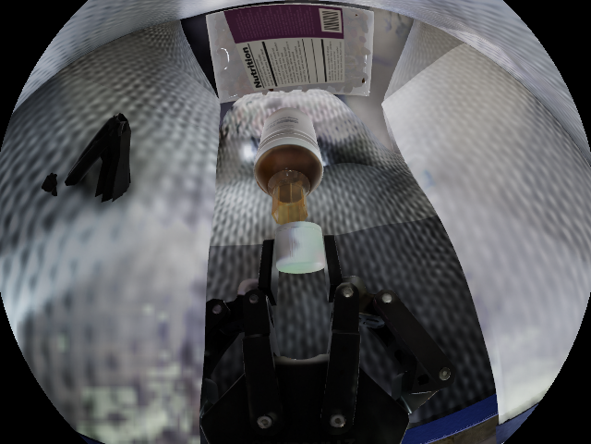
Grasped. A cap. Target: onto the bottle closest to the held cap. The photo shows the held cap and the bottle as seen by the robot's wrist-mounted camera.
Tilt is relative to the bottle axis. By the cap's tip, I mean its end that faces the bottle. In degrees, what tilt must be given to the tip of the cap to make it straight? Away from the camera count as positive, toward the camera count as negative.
+17.6°

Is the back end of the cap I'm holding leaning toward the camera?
No.

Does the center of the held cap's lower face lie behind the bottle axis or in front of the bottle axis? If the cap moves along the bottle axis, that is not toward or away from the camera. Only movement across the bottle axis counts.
in front

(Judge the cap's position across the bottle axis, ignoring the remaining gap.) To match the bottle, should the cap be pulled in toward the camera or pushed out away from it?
Pushed out

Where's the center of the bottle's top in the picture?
(289, 215)

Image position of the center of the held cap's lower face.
(298, 231)

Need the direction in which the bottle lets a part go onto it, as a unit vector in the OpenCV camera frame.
[-0.03, -0.73, 0.68]

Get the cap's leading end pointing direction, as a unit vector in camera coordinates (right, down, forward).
[-0.03, -0.90, 0.43]

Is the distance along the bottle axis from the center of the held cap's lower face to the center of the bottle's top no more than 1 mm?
no

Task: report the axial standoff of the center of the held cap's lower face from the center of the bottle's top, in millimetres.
16.9

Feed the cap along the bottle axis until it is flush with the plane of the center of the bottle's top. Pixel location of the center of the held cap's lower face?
(297, 213)

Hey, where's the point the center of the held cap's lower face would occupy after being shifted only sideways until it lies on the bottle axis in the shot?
(290, 233)

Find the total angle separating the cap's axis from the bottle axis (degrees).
17.6
